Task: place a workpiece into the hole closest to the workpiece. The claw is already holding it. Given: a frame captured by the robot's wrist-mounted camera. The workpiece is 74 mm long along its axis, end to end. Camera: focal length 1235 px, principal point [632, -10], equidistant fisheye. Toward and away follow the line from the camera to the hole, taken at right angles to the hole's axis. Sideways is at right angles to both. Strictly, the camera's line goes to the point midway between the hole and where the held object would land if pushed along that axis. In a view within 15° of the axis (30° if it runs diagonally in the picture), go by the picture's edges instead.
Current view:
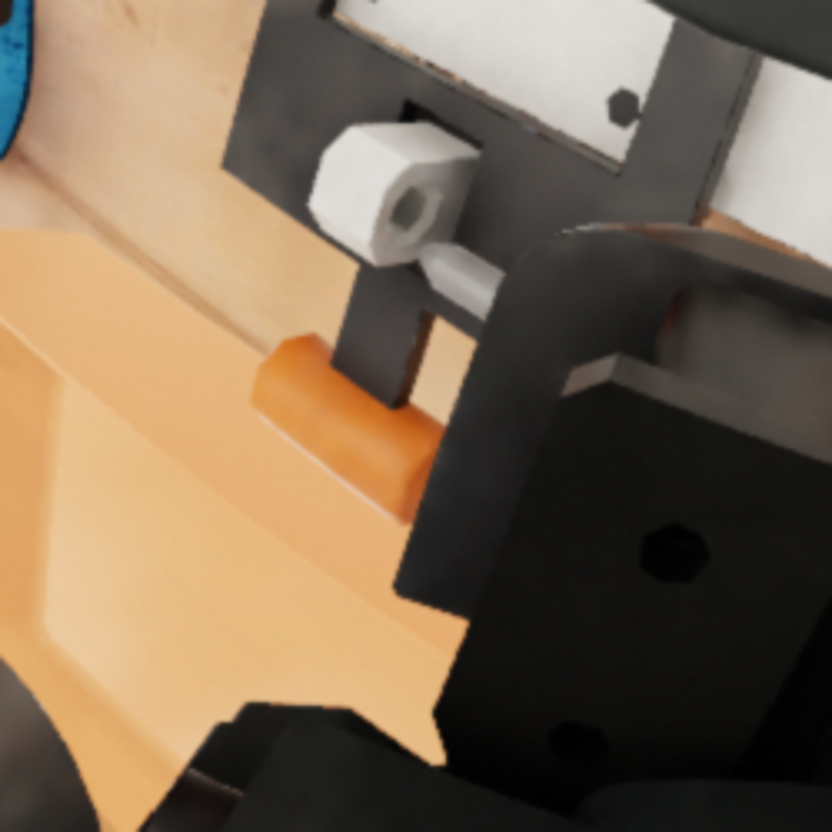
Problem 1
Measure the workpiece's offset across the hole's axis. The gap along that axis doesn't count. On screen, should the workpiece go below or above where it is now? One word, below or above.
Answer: above

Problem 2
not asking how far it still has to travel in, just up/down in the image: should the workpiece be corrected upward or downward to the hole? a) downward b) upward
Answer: b

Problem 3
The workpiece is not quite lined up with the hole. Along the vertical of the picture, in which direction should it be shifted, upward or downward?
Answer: Upward

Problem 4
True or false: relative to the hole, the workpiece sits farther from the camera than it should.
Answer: False
